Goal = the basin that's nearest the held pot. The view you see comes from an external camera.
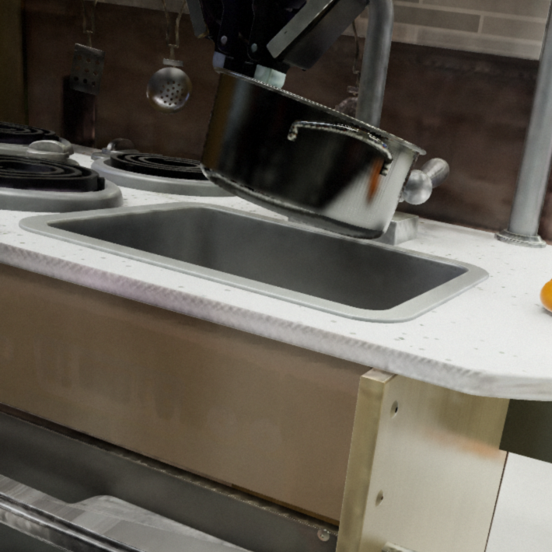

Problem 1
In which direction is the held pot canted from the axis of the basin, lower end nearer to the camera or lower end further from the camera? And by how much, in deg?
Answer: 3° nearer
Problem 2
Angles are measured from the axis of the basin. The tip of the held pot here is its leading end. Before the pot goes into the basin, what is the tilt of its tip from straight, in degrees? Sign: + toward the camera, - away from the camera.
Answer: +3°
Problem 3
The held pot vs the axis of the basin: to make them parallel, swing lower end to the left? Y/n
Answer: No
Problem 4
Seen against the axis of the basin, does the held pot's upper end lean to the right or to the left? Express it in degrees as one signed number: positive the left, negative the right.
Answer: -13
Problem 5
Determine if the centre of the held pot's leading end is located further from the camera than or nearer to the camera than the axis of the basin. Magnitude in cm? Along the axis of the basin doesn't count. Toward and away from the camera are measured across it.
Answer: Can't tell exactly from this view: probably between 1.30 cm nearer and 0.00 cm. I'd look again from closer, or from another side.
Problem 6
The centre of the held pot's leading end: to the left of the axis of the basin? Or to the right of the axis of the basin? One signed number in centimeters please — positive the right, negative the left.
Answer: 1.05
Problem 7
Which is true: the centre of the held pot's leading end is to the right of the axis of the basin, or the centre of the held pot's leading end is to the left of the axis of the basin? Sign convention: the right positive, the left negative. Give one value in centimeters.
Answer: 1.05
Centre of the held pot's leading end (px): (291, 210)
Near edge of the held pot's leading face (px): (292, 220)
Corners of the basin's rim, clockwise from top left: (33, 221), (201, 204), (475, 268), (379, 313)
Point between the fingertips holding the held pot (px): (234, 123)
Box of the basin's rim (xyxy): [33, 204, 475, 313]
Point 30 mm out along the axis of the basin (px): (274, 199)
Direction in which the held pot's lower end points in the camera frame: [-0.35, 0.90, 0.26]
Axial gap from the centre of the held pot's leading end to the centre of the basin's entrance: 2.59 cm
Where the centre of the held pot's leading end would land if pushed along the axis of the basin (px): (287, 251)
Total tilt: 13°
